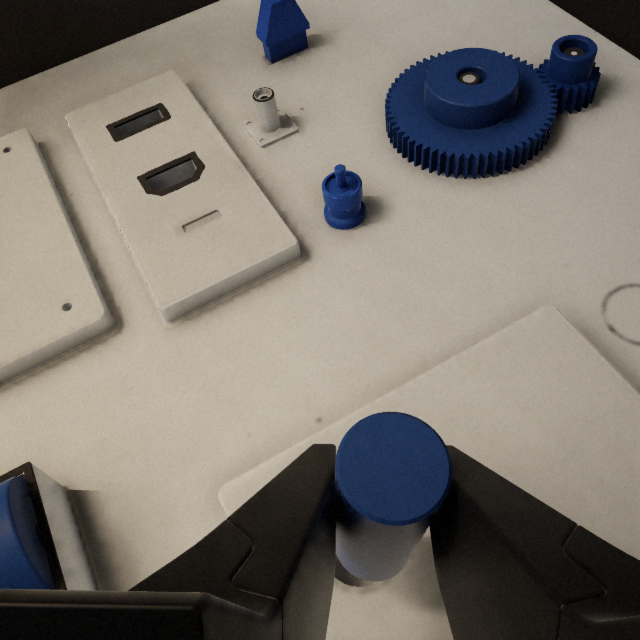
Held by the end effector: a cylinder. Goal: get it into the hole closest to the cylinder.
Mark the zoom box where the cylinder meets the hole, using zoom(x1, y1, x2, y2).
zoom(260, 330, 570, 640)
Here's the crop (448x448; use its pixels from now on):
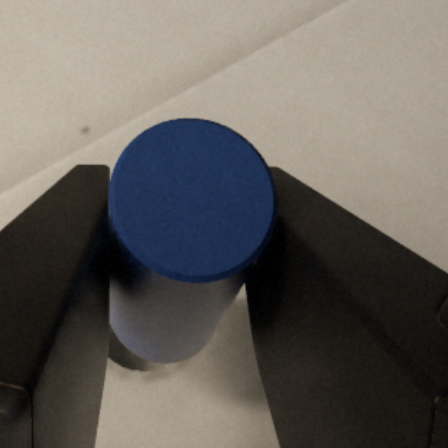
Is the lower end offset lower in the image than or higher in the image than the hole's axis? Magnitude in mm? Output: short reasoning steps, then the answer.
Lower end at [163, 303], hole at [143, 315]
Gap along the axis ≈ 19.7 mm
Pushed straight in, it lands at [168, 335]
Its miss has a component of 20.8 px toward the bottom of the picture
Scale that way ≈ 6.49 px/mm
Offset = 20.8 / 6.49 = 3.2 mm
=> lower, 3.2 mm
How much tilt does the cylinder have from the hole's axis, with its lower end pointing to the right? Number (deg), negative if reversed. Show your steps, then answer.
Lower end at [163, 303]
30 mm back along its center line: [178, 247]
If it were straight, that would be at [151, 235]
The difference has a component of 26.6 px to the right
At about 8.84 px/mm, that's 26.6 / 8.84 = 3.0 mm
Its top leans asin(3.0 / 30) = 6° that way, so its lower end points to the left
=> -6
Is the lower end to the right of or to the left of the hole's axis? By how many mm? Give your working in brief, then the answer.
Lower end at [163, 303], hole at [143, 315]
Gap along the axis ≈ 19.7 mm
Pushed straight in, it lands at [168, 335]
Its miss has a component of 24.3 px to the right
Scale that way ≈ 6.25 px/mm
Offset = 24.3 / 6.25 = 3.9 mm
=> right, 3.9 mm
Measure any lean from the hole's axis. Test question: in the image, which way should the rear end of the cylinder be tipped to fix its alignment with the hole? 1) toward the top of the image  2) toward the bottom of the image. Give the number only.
1
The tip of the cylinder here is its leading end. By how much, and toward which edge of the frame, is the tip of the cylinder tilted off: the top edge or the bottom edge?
3° toward the top edge
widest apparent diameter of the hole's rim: 108 px
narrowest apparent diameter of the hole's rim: 103 px
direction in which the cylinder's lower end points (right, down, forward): [0.01, 0.51, 0.86]
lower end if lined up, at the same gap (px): [134, 281]
